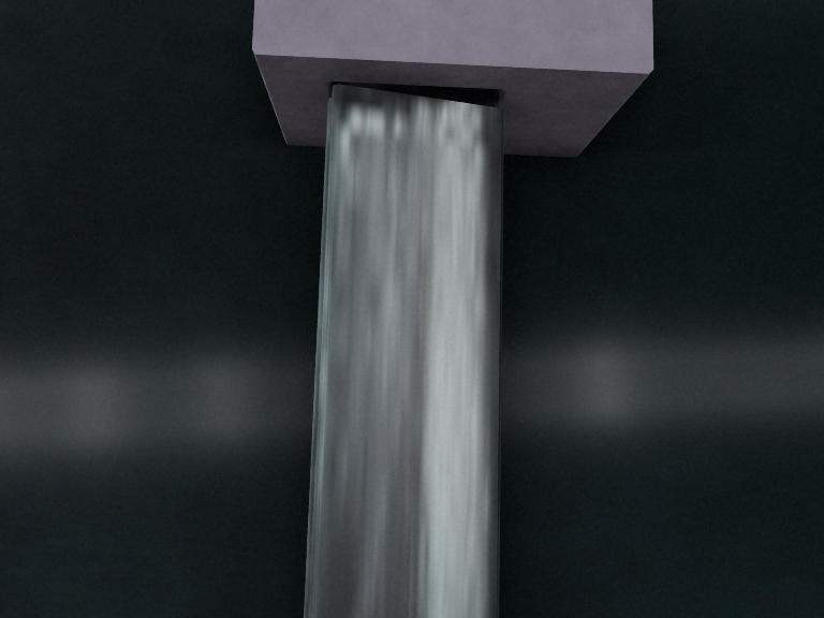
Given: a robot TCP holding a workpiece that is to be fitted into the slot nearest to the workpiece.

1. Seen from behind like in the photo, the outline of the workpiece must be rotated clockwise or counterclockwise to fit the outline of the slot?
counterclockwise
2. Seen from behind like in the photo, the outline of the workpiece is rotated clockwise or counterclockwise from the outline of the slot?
clockwise
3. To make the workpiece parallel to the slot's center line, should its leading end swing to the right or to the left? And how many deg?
0.2° left
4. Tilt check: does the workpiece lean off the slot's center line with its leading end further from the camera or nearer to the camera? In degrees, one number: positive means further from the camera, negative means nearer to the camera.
0.9
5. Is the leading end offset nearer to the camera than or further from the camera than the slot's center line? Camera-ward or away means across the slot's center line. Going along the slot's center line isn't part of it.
Nearer
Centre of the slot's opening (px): (415, 96)
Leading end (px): (416, 105)
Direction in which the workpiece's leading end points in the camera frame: [0.03, -0.99, 0.13]
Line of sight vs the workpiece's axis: 65.6°
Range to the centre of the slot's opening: 11.4 cm
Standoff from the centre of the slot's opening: 3.1 mm
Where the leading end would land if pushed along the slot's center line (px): (417, 86)
